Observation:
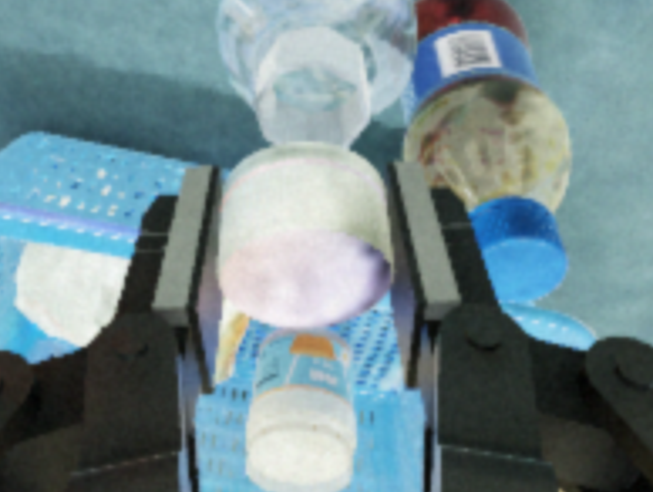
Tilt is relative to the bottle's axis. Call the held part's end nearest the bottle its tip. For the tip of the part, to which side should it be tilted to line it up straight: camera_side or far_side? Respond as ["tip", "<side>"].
["tip", "far_side"]
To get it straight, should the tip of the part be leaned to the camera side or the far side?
Lean it 7° to the far side.
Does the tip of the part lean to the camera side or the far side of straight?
It leans to the camera side, by 7°.
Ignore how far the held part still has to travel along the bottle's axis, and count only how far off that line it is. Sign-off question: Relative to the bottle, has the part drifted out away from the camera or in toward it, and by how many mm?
Out away from the camera, 4 mm
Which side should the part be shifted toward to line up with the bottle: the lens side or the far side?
the lens side
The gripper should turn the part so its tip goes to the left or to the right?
So the tip goes to the right.
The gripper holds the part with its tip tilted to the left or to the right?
The tip is tilted to the left.
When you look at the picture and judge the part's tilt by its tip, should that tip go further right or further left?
The tip should go further right.
